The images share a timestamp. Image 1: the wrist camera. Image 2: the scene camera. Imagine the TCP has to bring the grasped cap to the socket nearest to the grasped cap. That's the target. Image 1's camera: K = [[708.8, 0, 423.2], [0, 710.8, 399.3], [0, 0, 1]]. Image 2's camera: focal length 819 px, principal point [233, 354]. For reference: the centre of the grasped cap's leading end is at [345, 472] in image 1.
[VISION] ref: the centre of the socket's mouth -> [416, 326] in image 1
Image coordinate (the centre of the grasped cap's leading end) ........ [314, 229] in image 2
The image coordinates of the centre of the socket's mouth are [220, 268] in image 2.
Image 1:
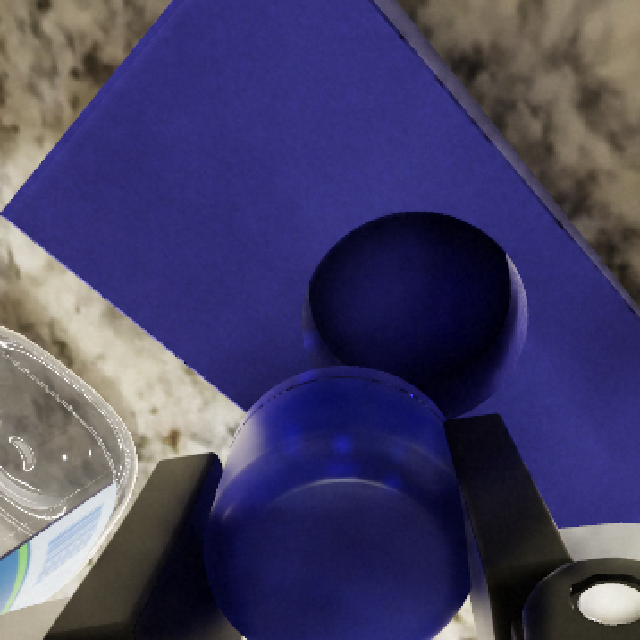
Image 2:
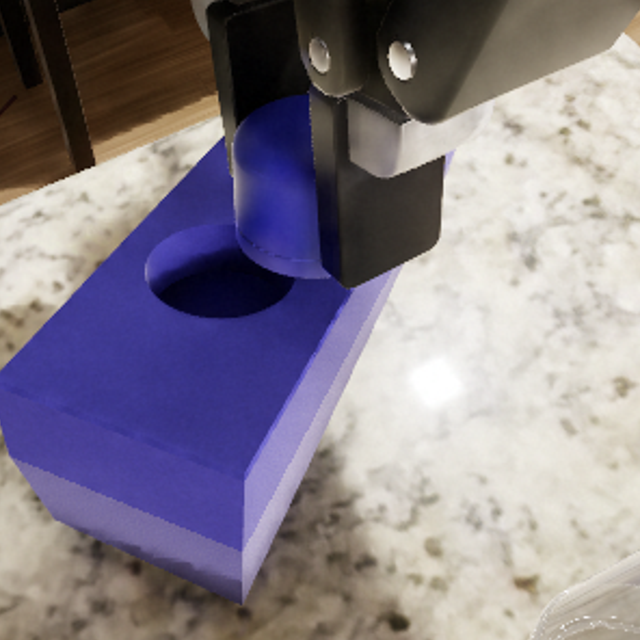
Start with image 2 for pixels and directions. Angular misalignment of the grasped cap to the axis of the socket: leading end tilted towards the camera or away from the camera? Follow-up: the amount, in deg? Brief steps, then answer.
If it were straight, the grasped cap would be seen about 55° from end-on
It's seen about 54° from end-on
Its back end leans 55 - 54 = 1° towards the camera, so its leading end points away from the camera
So: 1° away
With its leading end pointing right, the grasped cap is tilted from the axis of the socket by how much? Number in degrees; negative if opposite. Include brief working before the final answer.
Leading end at [314, 229]
10 mm back along its center line: [314, 186]
If it were straight, that would be at [318, 185]
The difference has a component of 3.5 px left
At about 5.35 px/mm, that's 3.5 / 5.35 = 0.7 mm
Its back end leans asin(0.7 / 10) = 4° that way, so its leading end points right
So: 4
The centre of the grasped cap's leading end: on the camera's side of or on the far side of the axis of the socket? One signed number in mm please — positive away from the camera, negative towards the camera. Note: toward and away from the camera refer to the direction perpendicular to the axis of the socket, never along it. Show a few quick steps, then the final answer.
Image 2: leading end at [314, 229], socket at [220, 268]
Image 1: leading end at [345, 472], socket at [416, 326]
Let g be the gap along the axis, d the offset away from image 2's camera, and s the offset to the right in image 2
s ≈ 18.5 mm
In image 2 it looks 7.4 mm out along the axis: 0.78 g + 0.62 d - 0.04 s = 7.4
In image 1 it looks -12.5 mm across the axis (right is positive): 0.83 d - 0.55 s = -12.5
Solving: g = 12.7 mm, d = -2.8 mm
So: -2.8
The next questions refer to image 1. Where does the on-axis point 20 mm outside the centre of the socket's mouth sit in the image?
[426, 388]
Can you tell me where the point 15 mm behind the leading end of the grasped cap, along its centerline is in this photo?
[344, 536]
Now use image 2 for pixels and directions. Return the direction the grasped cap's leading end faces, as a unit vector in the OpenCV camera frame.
[0.06, 0.71, 0.70]
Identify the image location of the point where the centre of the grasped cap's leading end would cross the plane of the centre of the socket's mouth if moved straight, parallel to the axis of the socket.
[309, 279]
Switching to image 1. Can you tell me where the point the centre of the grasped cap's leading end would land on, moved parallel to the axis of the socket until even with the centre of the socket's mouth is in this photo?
[348, 426]
